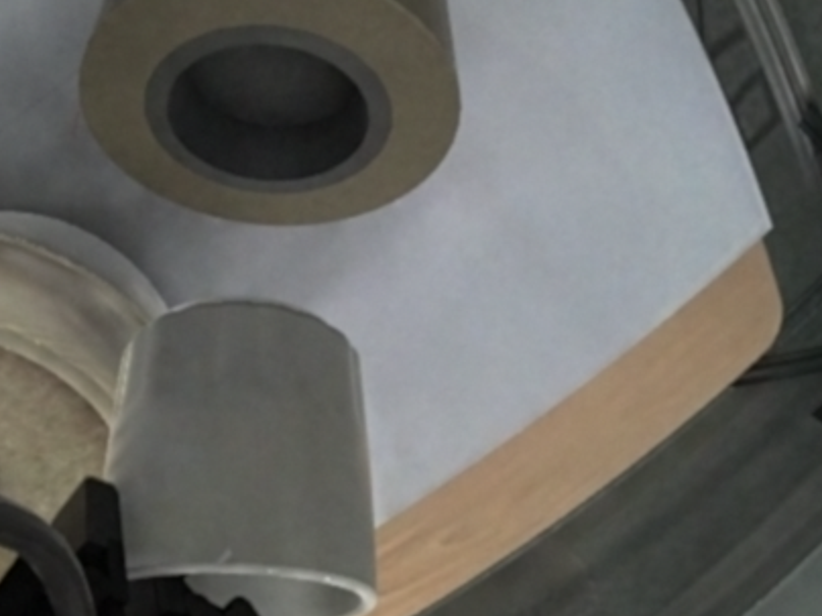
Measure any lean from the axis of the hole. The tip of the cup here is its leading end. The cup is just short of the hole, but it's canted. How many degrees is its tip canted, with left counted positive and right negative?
+3°
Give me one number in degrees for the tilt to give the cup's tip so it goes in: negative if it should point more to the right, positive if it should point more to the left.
-3°
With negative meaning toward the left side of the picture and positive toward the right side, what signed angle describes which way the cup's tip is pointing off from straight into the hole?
-3°
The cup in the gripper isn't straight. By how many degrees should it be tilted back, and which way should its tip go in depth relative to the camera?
9°, tip toward the camera
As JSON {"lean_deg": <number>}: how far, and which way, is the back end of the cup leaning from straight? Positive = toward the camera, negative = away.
{"lean_deg": 9}
